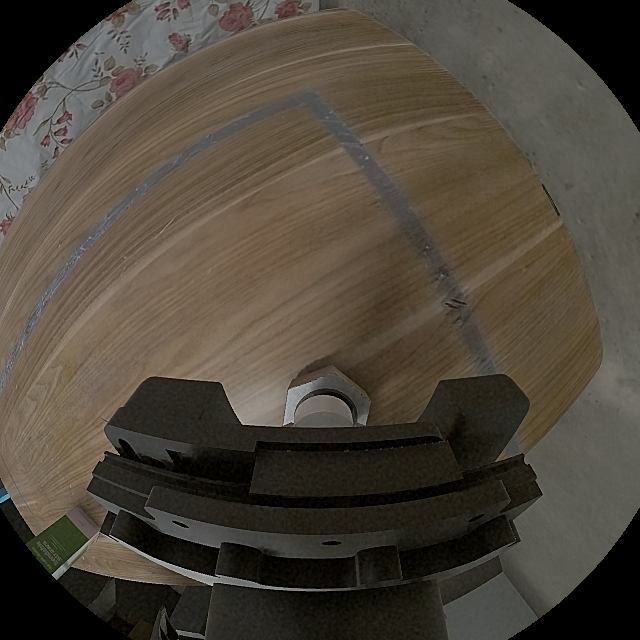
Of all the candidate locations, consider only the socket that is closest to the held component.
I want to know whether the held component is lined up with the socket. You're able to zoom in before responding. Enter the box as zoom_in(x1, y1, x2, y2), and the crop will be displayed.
zoom_in(280, 340, 420, 480)
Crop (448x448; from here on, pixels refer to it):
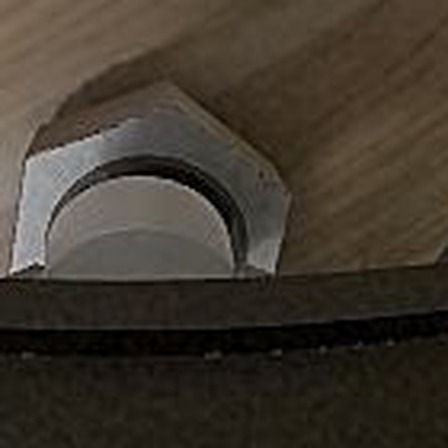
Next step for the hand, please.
Swing the held component's tail end 13.0 degrees toward the camera, pivoting on its leading end. Shift the held component 1.8 mm right and 5.8 mm away from the camera. Then guide it straight in.
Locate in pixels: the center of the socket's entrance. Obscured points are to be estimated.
(146, 251)
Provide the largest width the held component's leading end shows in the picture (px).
183
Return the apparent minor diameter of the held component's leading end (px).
147
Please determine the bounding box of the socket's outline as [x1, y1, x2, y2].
[53, 164, 239, 332]
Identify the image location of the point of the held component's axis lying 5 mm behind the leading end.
(138, 268)
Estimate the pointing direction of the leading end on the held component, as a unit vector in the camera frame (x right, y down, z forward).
[-0.01, -0.22, 0.98]
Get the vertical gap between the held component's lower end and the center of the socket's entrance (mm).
15.7
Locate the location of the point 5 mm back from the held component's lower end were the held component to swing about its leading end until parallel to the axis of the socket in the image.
(138, 263)
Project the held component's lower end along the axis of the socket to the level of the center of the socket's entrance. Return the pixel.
(137, 228)
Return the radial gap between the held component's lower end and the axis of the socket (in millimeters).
6.1
